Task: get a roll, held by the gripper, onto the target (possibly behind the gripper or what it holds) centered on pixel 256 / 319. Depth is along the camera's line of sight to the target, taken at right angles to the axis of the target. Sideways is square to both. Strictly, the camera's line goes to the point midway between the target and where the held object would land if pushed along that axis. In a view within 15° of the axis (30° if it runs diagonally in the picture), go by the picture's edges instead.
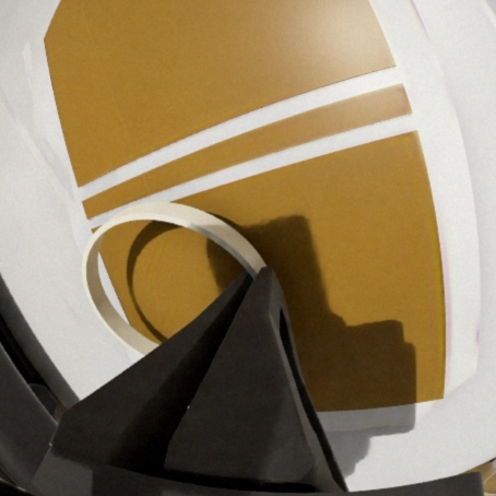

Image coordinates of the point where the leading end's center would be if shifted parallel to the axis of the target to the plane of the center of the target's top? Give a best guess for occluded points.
(193, 280)

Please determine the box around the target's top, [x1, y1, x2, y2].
[88, 128, 445, 403]

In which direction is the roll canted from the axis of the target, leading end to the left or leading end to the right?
left

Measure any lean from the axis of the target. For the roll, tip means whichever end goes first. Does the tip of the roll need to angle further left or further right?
Further right

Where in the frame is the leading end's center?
(177, 294)

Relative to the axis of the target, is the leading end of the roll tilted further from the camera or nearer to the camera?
nearer

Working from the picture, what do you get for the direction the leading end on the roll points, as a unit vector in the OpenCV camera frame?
[0.24, -0.45, 0.86]

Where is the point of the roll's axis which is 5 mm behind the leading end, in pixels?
(172, 301)

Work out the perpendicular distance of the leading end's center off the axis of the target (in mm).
32.5
